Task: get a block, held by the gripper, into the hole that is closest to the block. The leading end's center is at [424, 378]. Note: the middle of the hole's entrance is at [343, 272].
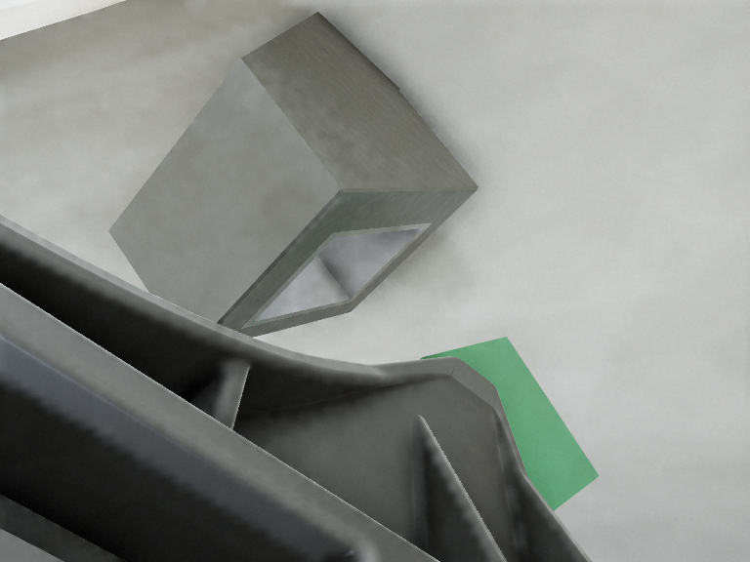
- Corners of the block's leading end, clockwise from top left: [332, 426], [422, 356], [506, 336], [426, 395]
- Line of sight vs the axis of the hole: 74 degrees
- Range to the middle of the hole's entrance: 20.0 cm
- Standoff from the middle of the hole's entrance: 34 mm
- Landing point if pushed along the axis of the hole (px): [333, 256]
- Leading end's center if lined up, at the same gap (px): [427, 385]
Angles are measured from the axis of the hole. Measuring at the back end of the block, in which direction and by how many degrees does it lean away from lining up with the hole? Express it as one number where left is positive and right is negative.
+5°
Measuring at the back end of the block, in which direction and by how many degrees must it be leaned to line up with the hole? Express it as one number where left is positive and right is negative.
-5°
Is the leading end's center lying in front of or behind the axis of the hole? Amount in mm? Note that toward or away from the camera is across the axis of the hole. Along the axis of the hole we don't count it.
In front, 15 mm
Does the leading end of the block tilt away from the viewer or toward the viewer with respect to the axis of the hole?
Away
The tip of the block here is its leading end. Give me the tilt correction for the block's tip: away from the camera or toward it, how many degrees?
Toward the camera, 2°
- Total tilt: 6 degrees
